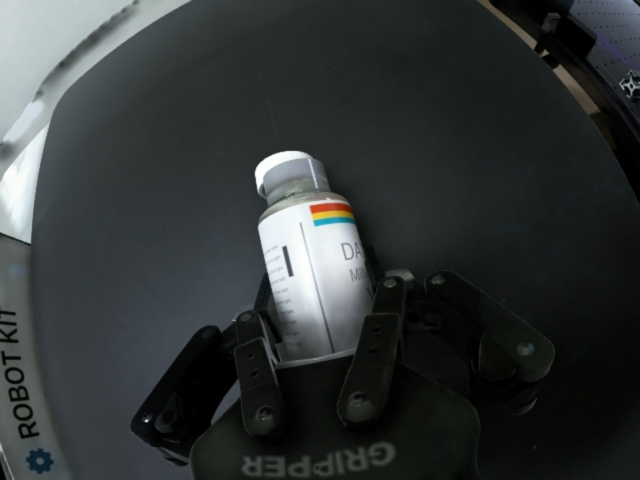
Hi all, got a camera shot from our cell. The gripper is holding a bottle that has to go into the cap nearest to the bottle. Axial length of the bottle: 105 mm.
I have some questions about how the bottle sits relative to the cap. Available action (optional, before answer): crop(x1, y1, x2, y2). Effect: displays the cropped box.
crop(140, 60, 510, 430)
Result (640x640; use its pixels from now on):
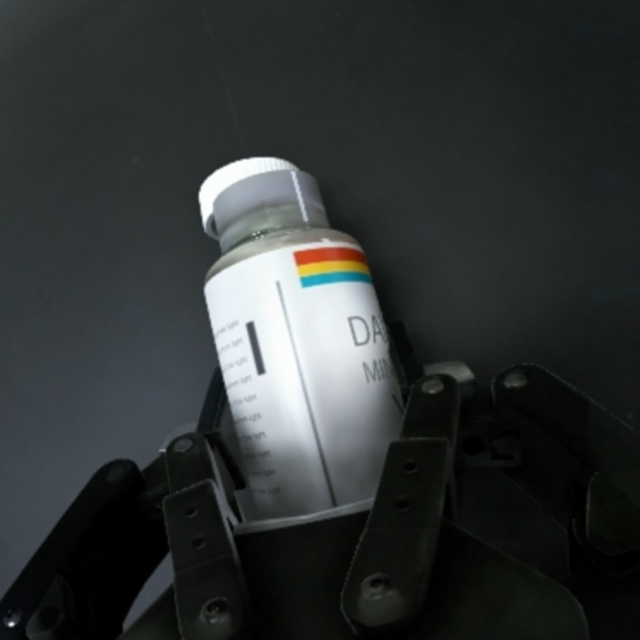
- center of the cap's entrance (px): (257, 219)
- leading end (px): (265, 197)
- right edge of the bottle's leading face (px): (317, 185)
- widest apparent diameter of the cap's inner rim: 94 px
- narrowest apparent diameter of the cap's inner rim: 44 px
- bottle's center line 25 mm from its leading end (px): (283, 268)
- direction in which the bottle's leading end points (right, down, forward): [-0.25, -0.95, 0.19]
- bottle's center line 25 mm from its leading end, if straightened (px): (281, 266)
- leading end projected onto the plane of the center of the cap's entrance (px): (262, 186)
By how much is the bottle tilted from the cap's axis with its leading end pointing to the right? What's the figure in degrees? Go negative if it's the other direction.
-1
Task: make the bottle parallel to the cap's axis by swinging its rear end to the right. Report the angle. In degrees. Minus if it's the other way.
-1
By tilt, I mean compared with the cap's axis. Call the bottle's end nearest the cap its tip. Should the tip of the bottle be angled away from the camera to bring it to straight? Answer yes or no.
yes
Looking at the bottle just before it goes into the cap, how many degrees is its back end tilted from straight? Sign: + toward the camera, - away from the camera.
-5°
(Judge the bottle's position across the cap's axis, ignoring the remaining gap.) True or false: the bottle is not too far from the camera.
True
